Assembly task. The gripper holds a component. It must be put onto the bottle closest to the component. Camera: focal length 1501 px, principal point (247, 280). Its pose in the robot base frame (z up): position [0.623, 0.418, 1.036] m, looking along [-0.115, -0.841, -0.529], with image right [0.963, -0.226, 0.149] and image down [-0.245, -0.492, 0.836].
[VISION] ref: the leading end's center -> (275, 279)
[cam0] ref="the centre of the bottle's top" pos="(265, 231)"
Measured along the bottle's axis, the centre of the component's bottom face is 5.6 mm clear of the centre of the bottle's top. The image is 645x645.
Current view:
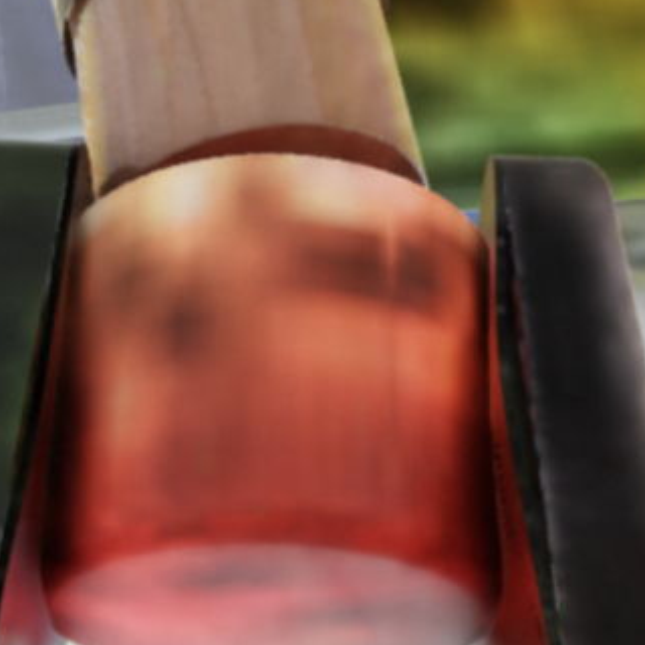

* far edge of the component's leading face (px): (294, 378)
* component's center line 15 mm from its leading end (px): (269, 517)
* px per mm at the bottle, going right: 15.9
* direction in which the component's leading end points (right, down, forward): [0.03, -0.86, 0.51]
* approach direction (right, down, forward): [-0.15, -0.84, 0.53]
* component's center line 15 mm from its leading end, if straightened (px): (319, 511)
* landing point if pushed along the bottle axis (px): (260, 202)
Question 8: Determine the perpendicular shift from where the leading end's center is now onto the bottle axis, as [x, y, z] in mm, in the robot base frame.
[-0.4, -3.2, 0.0]
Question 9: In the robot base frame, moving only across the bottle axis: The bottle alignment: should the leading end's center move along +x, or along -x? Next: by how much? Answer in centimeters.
0.04 cm -x
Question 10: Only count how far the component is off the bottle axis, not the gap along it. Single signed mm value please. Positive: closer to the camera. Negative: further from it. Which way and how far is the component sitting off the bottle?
3.2
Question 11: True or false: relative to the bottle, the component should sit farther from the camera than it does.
True
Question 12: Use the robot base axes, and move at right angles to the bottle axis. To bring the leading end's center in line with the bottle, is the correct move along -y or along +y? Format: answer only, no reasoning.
-y
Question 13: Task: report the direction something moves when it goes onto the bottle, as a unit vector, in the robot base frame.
[0.00, 0.00, -1.00]
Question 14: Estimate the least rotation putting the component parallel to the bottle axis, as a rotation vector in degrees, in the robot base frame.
[1, 10, 0]
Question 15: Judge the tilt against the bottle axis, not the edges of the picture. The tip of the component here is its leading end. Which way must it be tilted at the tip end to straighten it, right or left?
left
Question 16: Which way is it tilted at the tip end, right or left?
right
